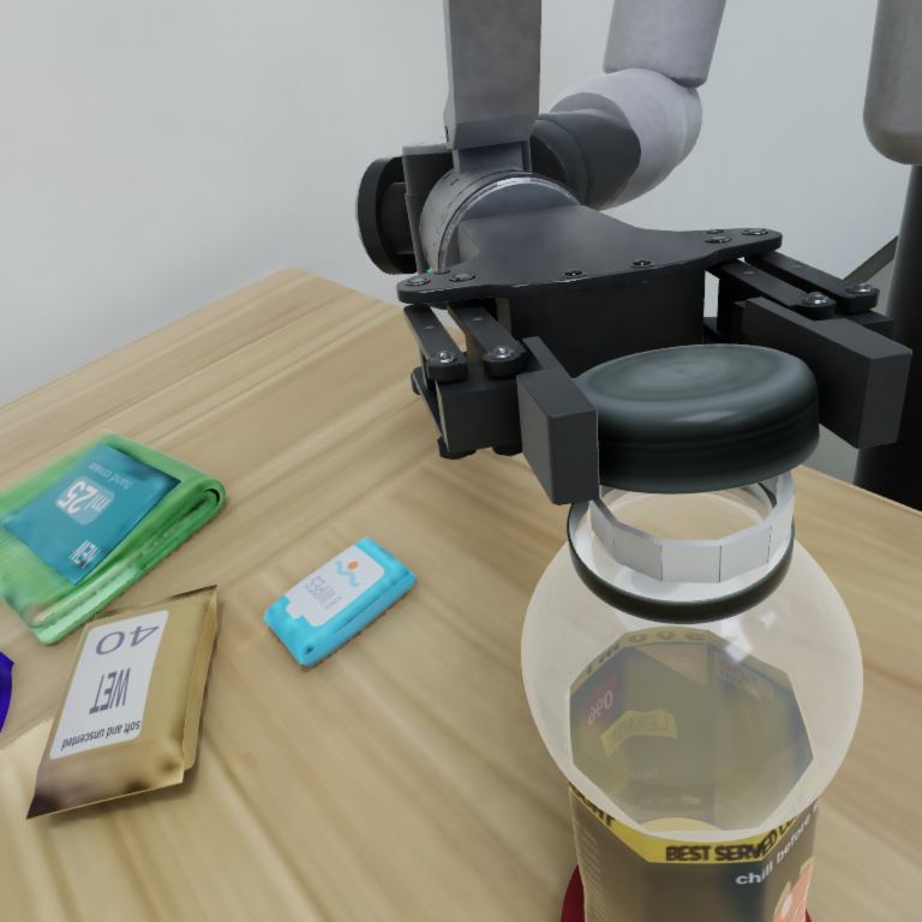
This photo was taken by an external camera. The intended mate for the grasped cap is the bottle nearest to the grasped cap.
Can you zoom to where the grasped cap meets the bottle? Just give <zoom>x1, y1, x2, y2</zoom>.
<zoom>480, 310, 880, 710</zoom>
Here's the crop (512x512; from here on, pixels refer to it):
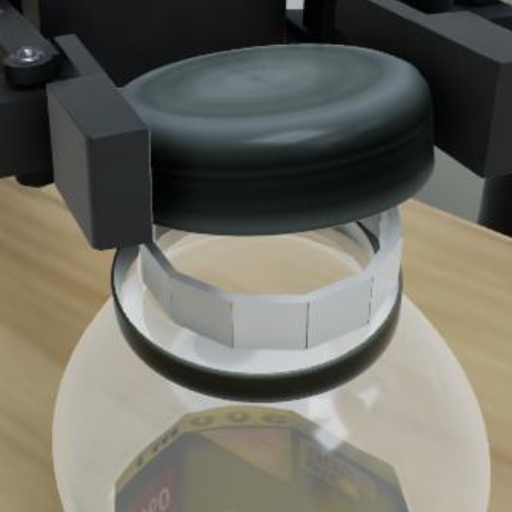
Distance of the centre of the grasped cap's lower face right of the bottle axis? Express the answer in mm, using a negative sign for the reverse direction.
-0.1
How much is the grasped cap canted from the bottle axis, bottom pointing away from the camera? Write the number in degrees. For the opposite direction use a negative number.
-17
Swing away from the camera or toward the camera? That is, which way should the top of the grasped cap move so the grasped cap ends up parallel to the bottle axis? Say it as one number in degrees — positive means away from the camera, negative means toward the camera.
-17
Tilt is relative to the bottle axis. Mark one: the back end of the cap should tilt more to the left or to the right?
right
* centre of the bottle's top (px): (263, 214)
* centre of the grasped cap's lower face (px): (262, 171)
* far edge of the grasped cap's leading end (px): (265, 121)
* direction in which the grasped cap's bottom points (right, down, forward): [0.18, 0.92, 0.35]
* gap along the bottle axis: 8.0 mm
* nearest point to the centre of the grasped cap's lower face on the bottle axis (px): (263, 169)
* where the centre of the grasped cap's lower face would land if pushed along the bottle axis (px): (263, 216)
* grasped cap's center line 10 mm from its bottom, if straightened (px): (262, 110)
